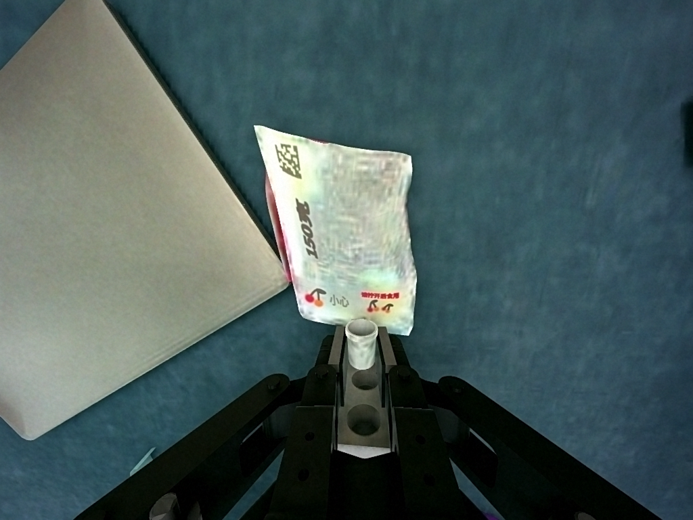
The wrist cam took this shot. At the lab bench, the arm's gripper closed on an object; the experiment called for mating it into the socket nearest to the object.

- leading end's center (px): (361, 361)
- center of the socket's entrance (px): (363, 418)
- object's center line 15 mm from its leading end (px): (361, 338)
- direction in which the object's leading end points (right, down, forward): [0.03, 0.96, 0.28]
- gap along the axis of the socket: 28.7 mm
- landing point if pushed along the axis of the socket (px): (363, 404)
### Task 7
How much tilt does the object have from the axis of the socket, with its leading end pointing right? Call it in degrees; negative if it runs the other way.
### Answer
-1
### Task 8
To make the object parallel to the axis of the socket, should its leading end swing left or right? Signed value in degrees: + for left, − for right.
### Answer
-1
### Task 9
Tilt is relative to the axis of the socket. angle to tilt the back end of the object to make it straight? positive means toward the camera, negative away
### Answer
-5°
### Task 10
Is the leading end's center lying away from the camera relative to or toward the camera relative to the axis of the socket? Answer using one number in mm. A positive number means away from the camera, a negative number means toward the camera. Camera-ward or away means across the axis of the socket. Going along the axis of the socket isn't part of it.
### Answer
9.0
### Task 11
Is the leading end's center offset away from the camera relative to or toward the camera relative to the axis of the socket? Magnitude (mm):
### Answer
9.0 mm away
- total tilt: 5 deg
